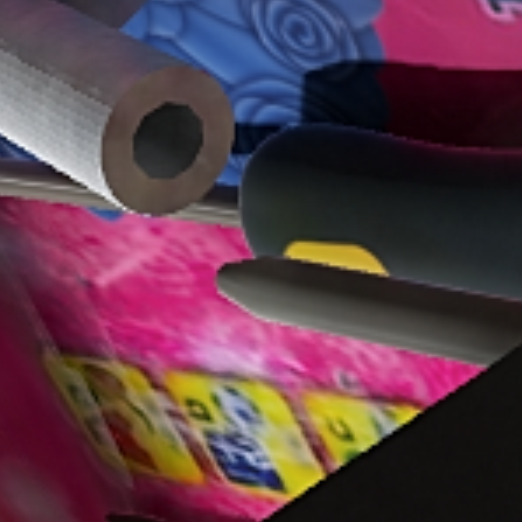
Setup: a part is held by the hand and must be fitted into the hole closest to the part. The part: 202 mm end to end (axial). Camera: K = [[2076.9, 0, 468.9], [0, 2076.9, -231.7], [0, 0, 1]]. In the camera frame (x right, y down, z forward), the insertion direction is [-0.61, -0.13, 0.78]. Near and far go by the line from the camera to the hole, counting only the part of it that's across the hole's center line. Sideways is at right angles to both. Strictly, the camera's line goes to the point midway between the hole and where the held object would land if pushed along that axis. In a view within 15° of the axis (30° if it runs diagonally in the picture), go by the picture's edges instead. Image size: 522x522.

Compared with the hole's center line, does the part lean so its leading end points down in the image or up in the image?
down

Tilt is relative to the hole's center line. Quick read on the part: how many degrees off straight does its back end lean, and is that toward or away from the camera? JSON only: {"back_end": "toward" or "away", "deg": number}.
{"back_end": "away", "deg": 7}

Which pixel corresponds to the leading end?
(226, 278)

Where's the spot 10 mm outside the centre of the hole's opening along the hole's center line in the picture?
(216, 167)

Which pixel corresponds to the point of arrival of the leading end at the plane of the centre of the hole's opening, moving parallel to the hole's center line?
(135, 222)

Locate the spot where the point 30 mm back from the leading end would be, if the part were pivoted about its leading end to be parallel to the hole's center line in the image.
(402, 386)
